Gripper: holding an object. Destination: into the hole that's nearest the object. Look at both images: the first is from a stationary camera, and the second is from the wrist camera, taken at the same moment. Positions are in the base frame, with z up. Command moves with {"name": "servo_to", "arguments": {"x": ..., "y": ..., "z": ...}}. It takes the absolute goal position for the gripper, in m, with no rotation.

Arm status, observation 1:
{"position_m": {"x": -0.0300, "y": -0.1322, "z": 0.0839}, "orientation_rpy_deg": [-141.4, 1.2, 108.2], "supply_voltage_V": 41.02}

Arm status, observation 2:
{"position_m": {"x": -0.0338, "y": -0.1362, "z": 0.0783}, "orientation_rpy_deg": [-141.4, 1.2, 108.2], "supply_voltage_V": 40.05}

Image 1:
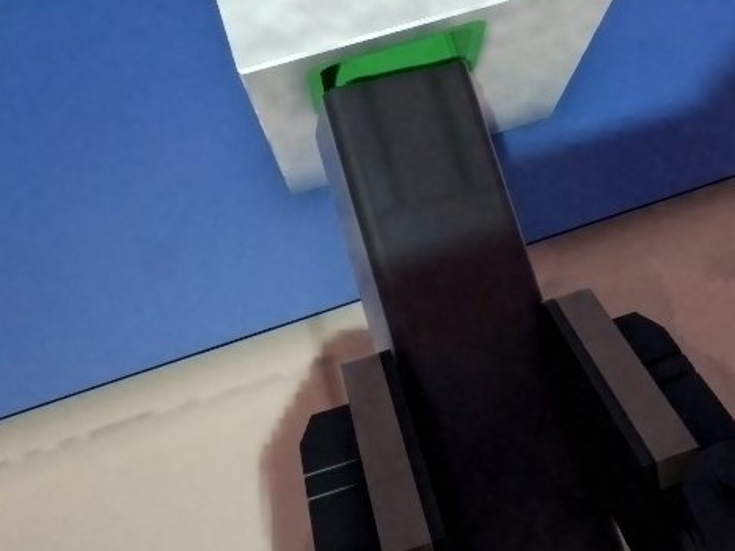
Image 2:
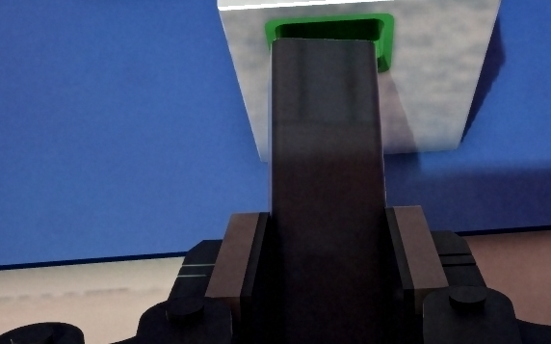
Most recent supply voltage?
40.05 V
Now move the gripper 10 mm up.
{"name": "servo_to", "arguments": {"x": -0.0338, "y": -0.1362, "z": 0.0883}}
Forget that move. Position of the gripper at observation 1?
{"x": -0.0300, "y": -0.1322, "z": 0.0839}
